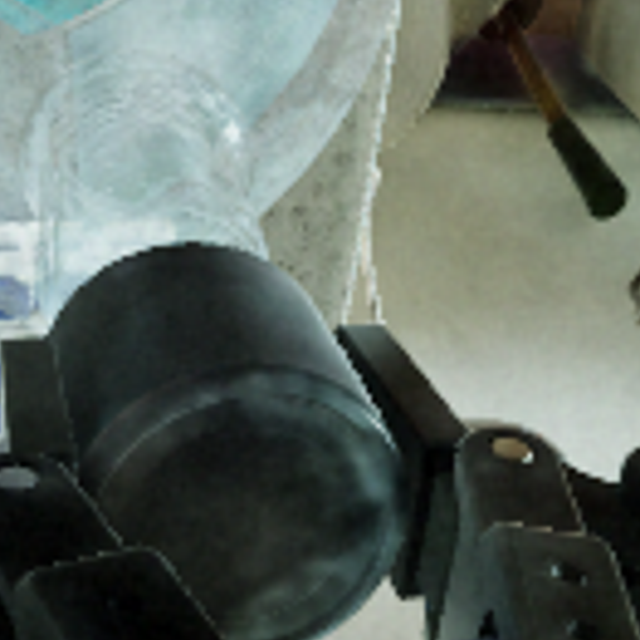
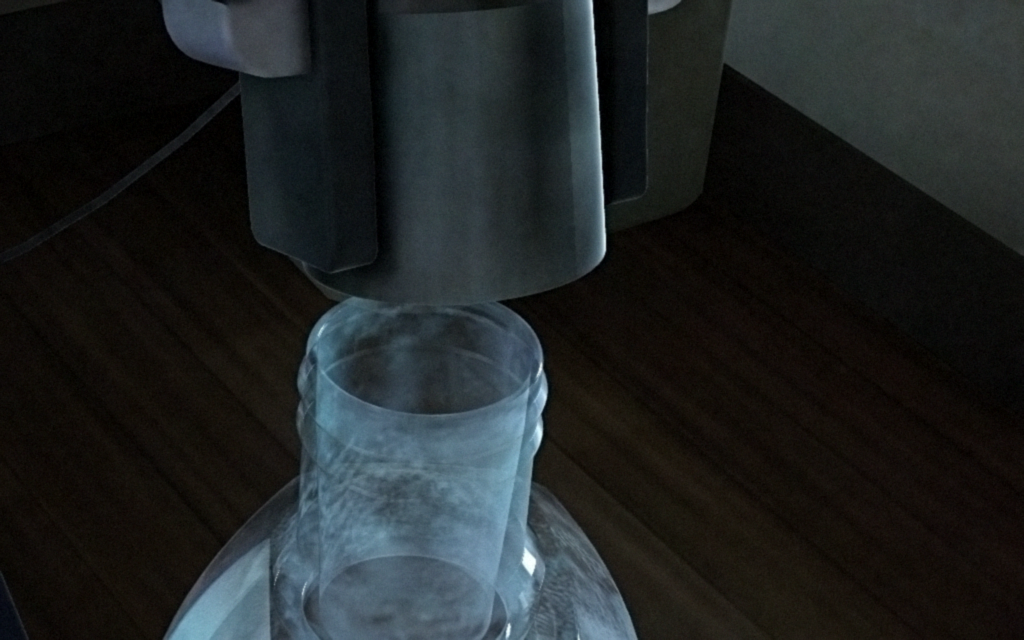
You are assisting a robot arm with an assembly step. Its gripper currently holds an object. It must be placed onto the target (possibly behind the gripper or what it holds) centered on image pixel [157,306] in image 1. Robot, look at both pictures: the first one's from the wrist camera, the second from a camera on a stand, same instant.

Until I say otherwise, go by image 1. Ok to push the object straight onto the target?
No. Tilt the object's back end 5.8° left and 15.2° to the far side, pivoting on its leading end. Shift the object 2.6 mm left and 1.7 mm to the near side. Then slide it straight on.
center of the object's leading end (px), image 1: (185, 378)
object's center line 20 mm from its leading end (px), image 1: (210, 443)
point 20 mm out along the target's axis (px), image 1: (169, 393)
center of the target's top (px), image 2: (426, 347)
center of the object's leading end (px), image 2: (454, 257)
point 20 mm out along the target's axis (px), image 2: (435, 231)
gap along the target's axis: 15.5 mm
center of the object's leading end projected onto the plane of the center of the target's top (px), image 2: (446, 346)
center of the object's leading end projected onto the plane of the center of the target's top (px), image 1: (175, 312)
